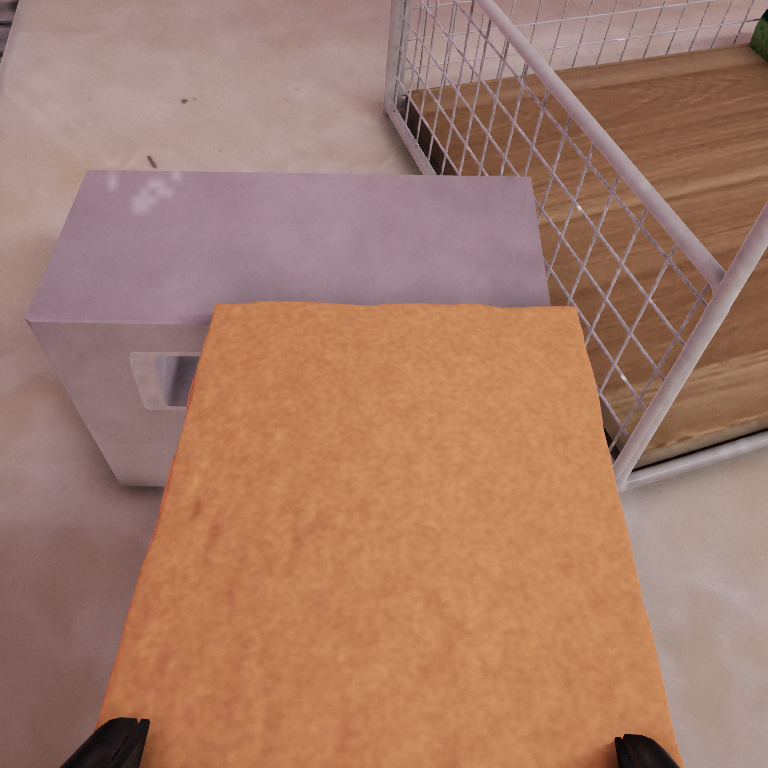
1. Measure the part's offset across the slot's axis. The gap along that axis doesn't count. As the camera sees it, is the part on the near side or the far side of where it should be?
the near side

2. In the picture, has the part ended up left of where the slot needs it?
No

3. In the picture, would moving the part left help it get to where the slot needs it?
Yes

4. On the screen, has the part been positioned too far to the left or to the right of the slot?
It has been positioned too far to the right.

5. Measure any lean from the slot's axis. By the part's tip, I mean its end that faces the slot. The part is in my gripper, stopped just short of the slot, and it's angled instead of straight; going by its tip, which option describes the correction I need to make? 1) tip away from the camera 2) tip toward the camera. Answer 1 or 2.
2

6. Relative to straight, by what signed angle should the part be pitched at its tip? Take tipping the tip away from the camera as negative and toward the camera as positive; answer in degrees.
+6°
